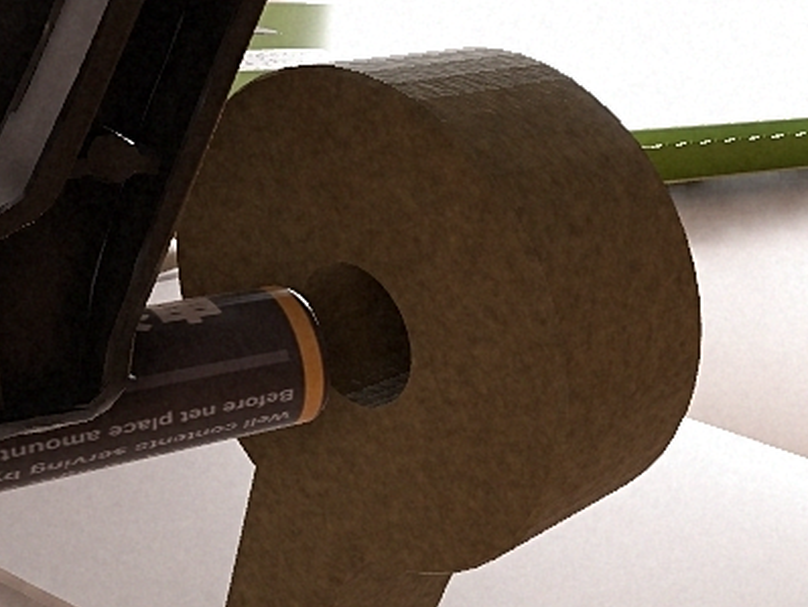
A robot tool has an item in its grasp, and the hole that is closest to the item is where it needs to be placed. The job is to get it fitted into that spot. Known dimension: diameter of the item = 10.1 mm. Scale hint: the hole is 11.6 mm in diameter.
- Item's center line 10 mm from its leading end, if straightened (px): (177, 392)
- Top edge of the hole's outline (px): (325, 263)
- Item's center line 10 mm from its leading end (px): (156, 379)
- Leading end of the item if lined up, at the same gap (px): (300, 353)
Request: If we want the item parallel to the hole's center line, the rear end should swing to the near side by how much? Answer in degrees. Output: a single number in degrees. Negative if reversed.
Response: 13
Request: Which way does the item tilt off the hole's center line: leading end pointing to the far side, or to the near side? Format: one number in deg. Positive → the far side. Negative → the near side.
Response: -13
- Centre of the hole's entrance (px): (354, 335)
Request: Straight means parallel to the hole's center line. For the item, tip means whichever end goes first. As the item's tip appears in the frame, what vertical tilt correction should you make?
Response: Tip tilted up
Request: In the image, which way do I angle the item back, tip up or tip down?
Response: Tip up
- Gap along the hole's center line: 5 mm
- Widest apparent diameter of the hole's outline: 154 px
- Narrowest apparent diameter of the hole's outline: 99 px
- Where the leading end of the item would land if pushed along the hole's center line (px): (355, 334)
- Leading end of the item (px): (301, 351)
